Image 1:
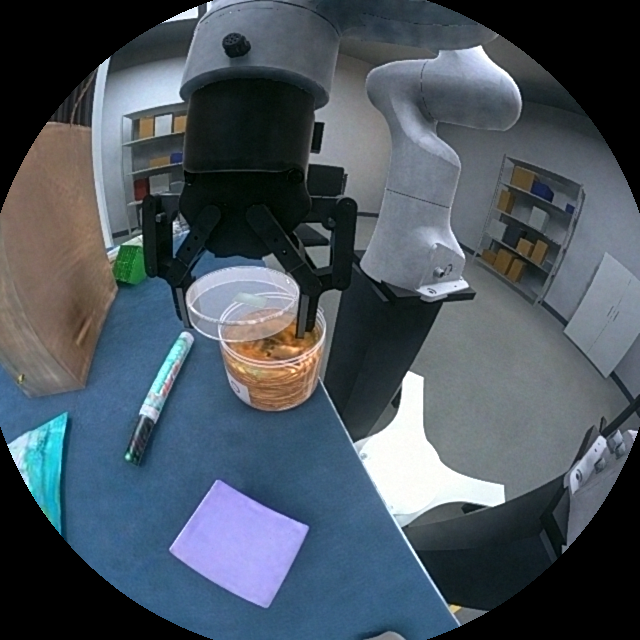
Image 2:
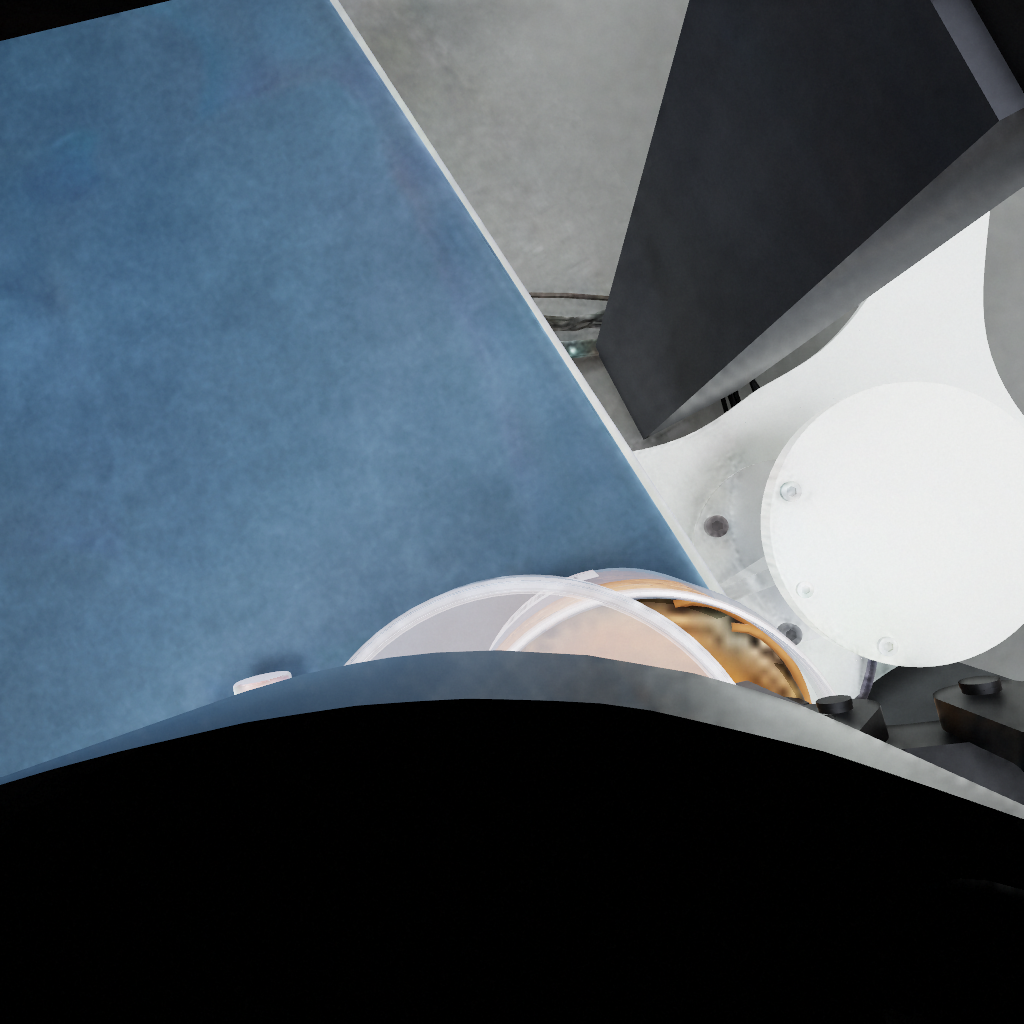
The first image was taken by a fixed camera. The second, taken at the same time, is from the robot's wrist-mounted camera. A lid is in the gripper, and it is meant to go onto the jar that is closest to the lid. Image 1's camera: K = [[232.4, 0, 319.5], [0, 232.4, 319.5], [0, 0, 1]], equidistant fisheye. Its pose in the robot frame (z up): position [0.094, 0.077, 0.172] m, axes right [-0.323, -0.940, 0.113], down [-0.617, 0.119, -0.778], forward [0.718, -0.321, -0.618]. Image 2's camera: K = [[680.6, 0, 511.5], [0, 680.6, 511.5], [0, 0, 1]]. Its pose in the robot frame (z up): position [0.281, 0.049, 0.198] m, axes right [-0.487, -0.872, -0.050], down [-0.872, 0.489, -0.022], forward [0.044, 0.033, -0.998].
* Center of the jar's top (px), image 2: [656, 797]
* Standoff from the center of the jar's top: 7.3 mm
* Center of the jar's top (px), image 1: [271, 321]
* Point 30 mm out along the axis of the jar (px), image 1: [271, 285]
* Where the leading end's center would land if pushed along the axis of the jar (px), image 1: [243, 313]
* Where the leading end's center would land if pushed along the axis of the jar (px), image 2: [533, 784]
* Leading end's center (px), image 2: [532, 799]
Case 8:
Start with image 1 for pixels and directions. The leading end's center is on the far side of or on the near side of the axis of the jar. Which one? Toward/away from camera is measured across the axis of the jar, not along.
Far side
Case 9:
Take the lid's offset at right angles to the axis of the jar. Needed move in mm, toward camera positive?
11.7 mm
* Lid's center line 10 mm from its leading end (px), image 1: [242, 294]
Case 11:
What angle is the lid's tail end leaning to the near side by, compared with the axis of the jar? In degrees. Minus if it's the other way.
-2
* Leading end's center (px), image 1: [242, 305]
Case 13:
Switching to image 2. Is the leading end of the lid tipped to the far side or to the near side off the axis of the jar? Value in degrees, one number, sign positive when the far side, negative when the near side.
3
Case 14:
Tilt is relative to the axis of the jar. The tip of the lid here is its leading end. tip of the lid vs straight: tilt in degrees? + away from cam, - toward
+3°
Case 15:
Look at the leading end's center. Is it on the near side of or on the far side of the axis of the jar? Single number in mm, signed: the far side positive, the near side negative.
-6.1
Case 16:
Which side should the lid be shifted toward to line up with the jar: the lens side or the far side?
the far side
